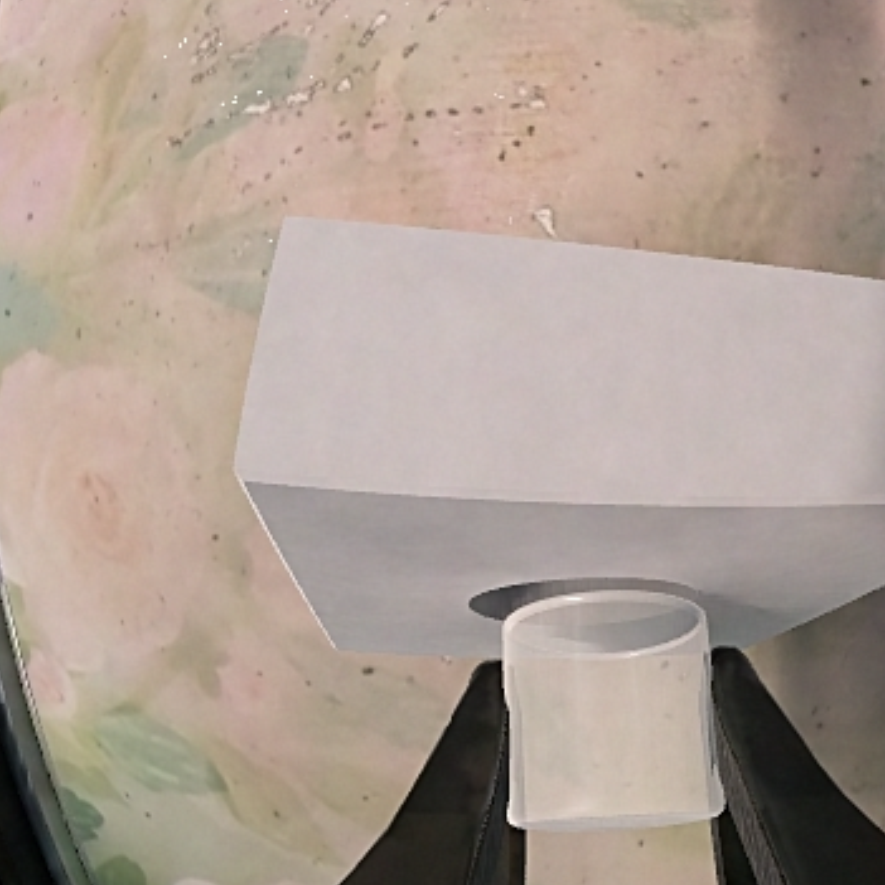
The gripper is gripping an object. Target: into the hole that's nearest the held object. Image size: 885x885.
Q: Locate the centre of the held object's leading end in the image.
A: (604,626)
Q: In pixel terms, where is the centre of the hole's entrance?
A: (583,604)
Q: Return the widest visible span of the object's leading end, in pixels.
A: 202 px
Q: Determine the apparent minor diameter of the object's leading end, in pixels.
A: 64 px
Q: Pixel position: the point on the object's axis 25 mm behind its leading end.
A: (616,820)
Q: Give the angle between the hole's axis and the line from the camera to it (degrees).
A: 78.3°
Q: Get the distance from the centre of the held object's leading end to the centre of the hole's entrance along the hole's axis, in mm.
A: 2.4 mm
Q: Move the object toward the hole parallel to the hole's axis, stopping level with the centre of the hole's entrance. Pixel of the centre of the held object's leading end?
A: (603,607)
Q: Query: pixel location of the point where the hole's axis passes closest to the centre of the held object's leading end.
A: (584,623)
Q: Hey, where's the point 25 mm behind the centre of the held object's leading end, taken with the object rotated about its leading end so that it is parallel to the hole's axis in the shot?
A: (617,820)
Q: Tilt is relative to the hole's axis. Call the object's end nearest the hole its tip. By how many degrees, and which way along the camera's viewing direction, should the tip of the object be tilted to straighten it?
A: 8.7° toward the camera
